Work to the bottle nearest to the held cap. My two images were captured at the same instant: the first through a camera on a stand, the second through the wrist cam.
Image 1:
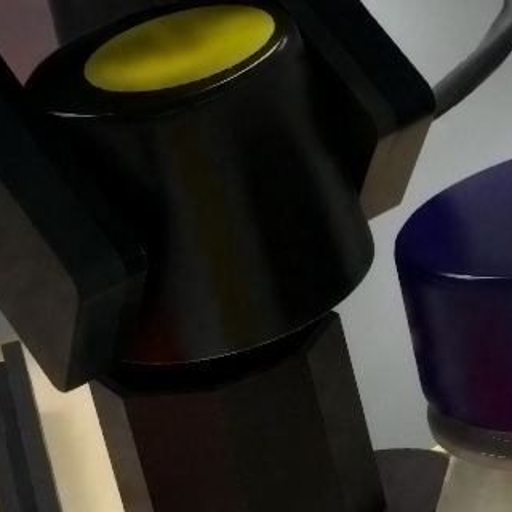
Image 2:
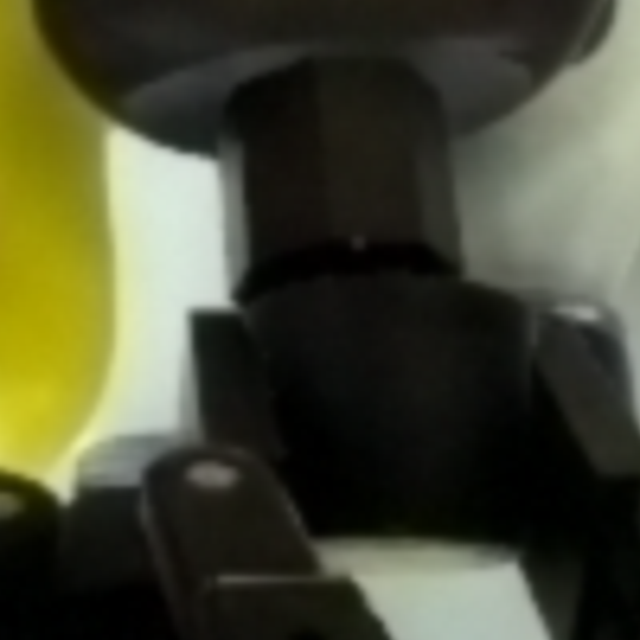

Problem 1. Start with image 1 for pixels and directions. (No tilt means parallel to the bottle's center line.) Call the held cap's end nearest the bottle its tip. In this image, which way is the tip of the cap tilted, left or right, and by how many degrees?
Right, 2 degrees
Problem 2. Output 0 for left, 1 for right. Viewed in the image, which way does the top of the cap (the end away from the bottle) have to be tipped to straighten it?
1
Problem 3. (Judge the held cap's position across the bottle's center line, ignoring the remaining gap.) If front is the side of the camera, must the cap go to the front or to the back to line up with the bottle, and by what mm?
To the front, 3.1 mm.
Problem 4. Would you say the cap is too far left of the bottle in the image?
No
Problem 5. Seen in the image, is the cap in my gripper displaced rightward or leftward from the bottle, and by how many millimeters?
Rightward, 2.7 mm
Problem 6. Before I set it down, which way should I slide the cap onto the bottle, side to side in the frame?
Left
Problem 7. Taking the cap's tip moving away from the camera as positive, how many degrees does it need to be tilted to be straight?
-6°
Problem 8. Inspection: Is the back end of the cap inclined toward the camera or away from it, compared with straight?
The back end is inclined 6° toward the camera.
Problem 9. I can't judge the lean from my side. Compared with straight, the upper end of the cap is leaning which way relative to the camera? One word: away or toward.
toward
